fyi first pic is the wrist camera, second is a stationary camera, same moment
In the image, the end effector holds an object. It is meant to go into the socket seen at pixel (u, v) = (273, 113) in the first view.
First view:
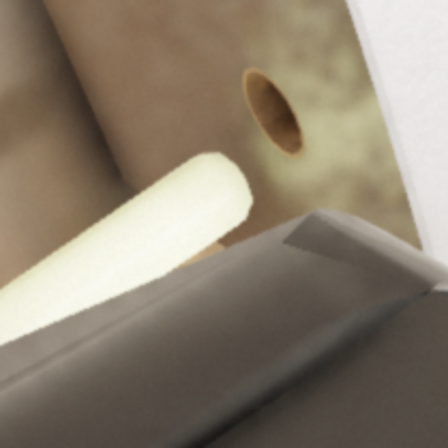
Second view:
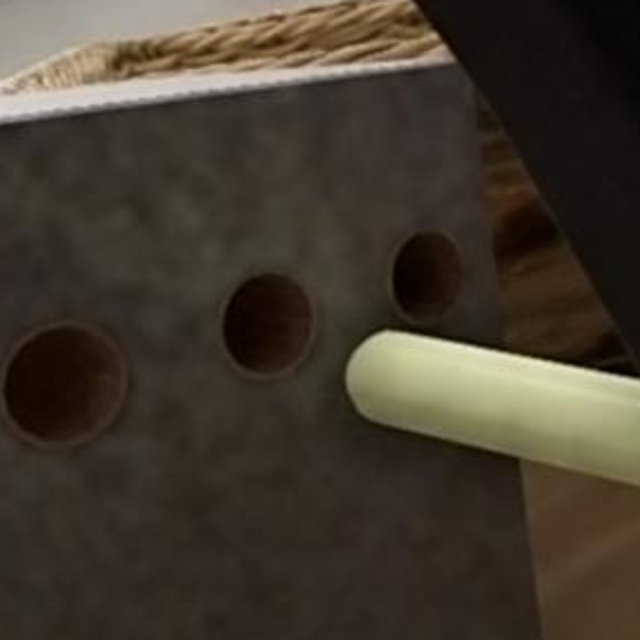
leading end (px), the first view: x=238, y=175
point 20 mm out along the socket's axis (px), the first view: x=74, y=230
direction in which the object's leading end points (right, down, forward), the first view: [0.83, -0.56, 0.06]
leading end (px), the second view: x=368, y=372
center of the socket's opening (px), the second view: x=268, y=323
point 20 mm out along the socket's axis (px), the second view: x=435, y=353
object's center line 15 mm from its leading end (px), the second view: x=508, y=403
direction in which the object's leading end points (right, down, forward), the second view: [-0.81, -0.12, 0.57]
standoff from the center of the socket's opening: 2.9 mm
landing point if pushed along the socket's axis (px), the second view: x=347, y=368
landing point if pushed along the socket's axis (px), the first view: x=264, y=160
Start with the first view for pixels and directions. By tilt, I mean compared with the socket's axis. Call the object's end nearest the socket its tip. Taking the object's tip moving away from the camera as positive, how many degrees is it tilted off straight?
-5.4°
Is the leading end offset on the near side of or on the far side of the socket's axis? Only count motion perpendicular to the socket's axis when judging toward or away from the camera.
far side
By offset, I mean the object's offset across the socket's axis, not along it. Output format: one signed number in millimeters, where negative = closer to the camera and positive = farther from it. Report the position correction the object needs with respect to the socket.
-7.9
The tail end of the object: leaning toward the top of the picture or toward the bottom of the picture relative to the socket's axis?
down
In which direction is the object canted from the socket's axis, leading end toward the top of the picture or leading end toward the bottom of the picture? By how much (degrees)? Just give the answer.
3.2 deg up
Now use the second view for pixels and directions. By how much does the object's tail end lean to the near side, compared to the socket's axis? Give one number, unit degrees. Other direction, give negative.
-6.3
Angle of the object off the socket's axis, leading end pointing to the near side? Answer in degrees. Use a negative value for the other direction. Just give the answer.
6.3
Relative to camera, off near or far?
Far
